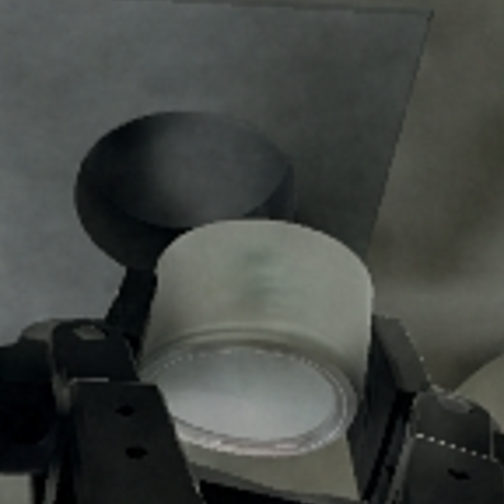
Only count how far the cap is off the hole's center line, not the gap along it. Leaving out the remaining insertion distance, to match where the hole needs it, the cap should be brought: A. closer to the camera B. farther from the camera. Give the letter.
A
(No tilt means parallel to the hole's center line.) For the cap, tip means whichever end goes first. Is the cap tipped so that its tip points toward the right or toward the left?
Its tip points toward the right.
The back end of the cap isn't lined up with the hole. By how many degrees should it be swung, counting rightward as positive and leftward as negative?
+7.0°
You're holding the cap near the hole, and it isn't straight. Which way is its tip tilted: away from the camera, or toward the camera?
toward
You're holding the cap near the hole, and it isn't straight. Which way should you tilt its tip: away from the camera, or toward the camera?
away
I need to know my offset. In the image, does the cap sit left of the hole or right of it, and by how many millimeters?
Right of it, 15.4 mm
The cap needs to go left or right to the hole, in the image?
Left
